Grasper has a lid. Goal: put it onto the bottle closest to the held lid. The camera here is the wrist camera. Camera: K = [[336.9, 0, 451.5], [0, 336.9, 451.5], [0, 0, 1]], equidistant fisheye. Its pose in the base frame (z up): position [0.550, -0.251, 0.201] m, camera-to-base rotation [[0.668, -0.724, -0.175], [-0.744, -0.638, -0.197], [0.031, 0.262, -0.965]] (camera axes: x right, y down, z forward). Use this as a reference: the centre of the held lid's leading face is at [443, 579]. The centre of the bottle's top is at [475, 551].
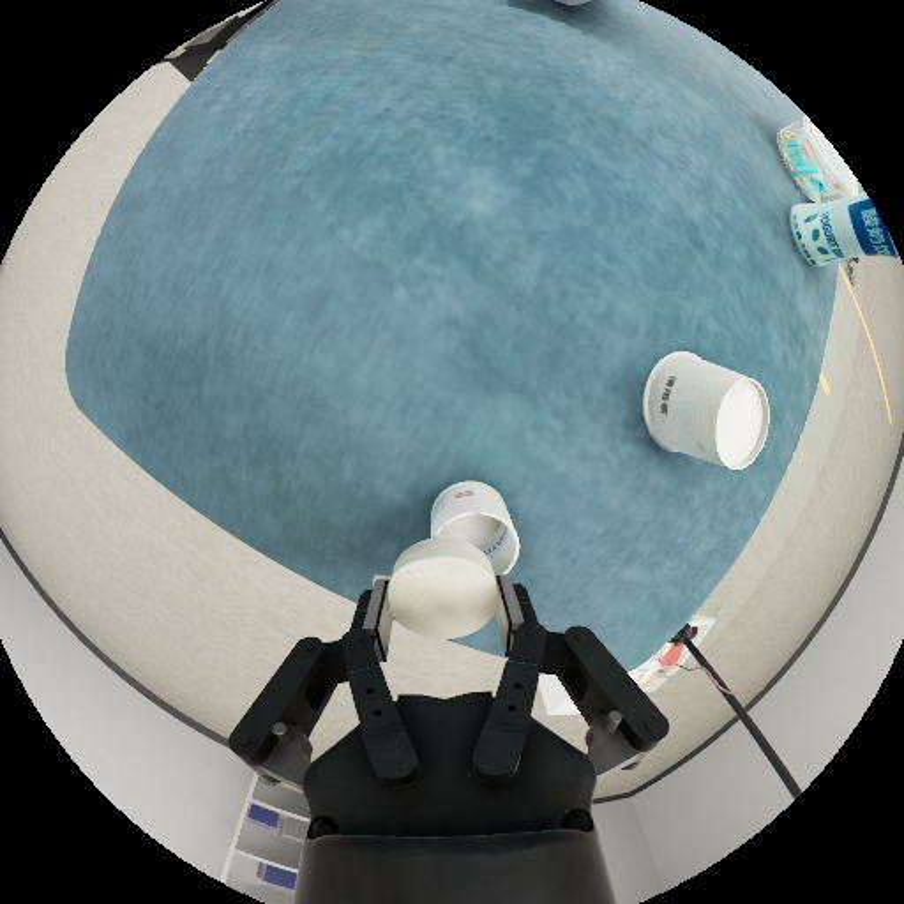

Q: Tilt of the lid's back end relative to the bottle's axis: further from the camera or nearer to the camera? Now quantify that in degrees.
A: further, 1 degree
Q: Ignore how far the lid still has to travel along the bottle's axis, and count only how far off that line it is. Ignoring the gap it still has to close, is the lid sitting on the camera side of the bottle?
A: No
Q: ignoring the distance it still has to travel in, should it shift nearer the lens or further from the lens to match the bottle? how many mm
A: nearer the lens, 10 mm
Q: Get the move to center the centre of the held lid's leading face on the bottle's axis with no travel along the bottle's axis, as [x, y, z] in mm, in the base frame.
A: [20.0, -5.6, 0.0]
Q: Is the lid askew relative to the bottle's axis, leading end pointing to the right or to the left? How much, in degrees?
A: 0 degrees
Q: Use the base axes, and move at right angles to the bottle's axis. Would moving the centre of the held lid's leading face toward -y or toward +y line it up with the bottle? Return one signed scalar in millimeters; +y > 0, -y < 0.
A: -6
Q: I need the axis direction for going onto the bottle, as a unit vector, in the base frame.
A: [0.00, 0.00, -1.00]
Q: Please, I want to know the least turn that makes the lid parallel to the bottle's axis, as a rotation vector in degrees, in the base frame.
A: [-1, 1, 0]
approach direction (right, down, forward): [-0.03, -0.26, 0.96]
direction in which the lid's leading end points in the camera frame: [-0.03, -0.28, 0.96]
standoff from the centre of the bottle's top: 10 mm
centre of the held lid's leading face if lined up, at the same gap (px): [477, 561]
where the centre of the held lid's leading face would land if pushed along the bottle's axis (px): [442, 569]
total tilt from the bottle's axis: 1 degree
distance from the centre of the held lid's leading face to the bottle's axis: 21 mm
